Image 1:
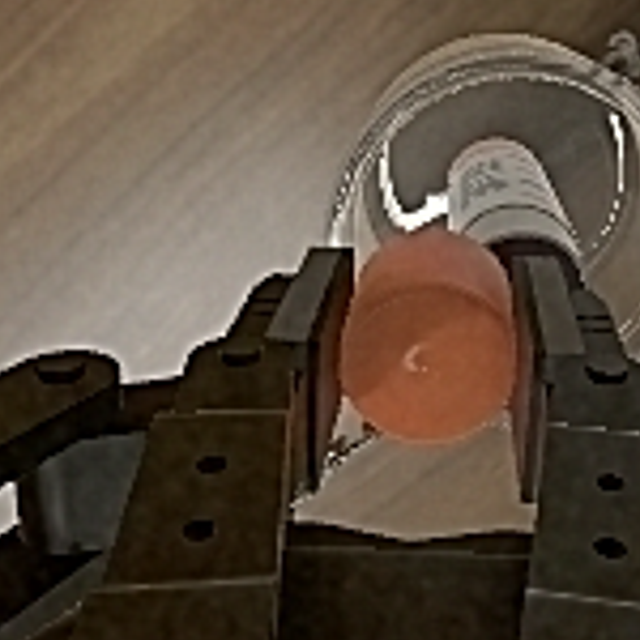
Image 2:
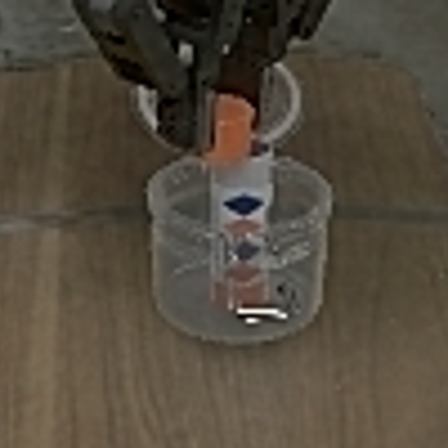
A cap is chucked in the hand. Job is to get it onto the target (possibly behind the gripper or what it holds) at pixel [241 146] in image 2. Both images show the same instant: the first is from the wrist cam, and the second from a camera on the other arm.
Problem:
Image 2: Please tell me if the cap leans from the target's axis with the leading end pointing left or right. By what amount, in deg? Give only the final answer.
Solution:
2.6° left

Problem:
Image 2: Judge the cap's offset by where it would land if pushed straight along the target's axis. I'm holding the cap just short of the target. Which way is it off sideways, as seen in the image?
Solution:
Left.

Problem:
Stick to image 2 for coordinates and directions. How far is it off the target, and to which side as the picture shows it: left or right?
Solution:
10.2 mm to the left

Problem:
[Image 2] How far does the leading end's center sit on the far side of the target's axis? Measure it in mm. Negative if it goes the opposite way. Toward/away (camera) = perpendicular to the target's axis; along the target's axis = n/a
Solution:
-12.1

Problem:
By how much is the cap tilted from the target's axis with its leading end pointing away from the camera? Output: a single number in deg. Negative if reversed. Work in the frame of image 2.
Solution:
+3.2

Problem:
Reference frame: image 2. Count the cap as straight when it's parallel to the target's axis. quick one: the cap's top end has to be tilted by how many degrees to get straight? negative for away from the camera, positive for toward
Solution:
-3.2°
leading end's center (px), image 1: (433, 302)
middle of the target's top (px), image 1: (522, 299)
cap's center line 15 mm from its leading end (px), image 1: (429, 339)
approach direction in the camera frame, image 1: [-0.04, -0.25, 0.97]
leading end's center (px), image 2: (216, 149)
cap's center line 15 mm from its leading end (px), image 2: (218, 123)
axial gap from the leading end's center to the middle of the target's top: 5.3 mm
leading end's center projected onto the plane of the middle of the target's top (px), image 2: (216, 158)
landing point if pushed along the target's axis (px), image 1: (433, 293)
